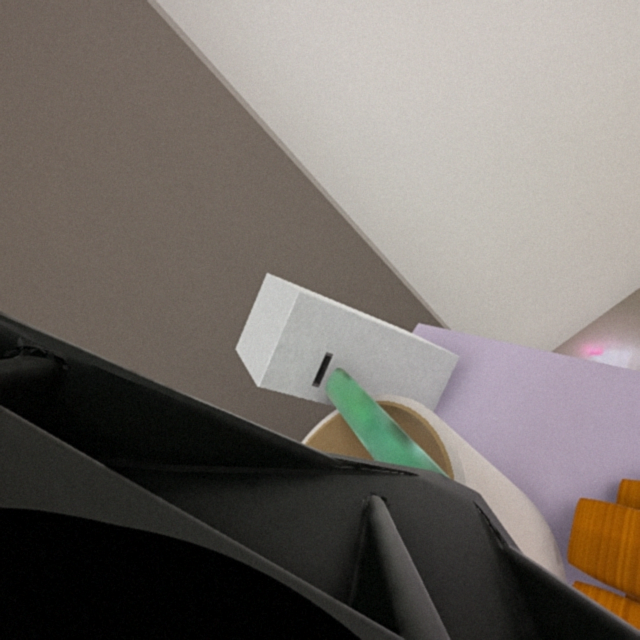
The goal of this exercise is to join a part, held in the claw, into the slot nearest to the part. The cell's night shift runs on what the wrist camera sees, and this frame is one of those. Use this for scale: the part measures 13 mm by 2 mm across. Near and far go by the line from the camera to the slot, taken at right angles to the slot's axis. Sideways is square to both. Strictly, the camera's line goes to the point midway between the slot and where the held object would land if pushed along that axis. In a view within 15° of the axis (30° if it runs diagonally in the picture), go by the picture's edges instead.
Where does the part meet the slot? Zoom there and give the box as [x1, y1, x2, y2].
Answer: [280, 320, 410, 450]
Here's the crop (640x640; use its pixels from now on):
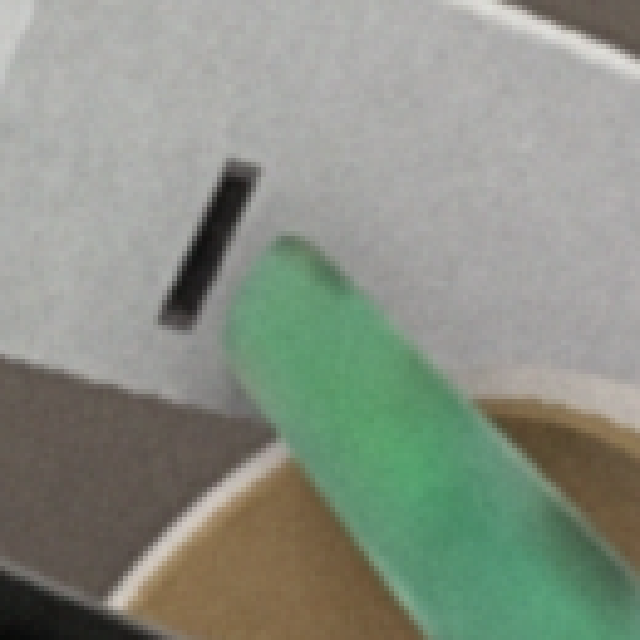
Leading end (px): (254, 282)
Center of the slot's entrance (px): (209, 245)
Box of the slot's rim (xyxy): [164, 172, 253, 317]
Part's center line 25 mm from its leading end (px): (356, 404)
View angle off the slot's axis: 33°
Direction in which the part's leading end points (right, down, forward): [-0.29, -0.24, 0.93]
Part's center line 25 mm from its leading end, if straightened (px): (386, 407)
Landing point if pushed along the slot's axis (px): (214, 245)
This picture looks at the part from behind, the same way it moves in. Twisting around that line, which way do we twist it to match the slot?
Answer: Counterclockwise.
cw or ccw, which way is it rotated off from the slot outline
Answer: cw
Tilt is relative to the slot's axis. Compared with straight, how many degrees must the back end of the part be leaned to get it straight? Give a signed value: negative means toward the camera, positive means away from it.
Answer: +5°
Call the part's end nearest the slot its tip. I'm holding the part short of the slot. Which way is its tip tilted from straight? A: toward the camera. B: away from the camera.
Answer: B
